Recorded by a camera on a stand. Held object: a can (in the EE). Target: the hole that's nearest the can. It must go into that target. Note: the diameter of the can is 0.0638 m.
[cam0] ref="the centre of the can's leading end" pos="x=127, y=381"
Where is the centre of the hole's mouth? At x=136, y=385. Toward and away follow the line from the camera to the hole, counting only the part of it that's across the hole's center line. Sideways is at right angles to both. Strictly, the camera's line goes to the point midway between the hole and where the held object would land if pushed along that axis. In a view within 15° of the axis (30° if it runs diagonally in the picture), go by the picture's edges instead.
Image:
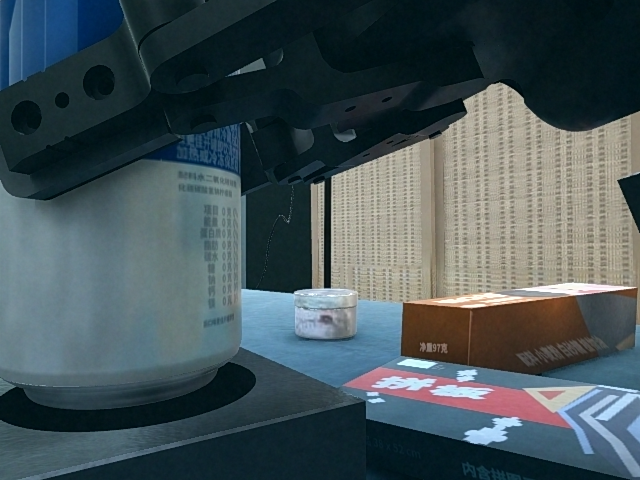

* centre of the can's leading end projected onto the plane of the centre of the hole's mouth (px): x=127, y=384
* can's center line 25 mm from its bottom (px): x=127, y=292
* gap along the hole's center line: 1.0 mm
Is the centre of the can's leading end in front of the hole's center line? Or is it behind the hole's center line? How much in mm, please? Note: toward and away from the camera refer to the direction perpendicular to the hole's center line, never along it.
behind, 1.4 mm
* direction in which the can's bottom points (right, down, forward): [0.01, 1.00, -0.01]
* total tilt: 0.3 deg
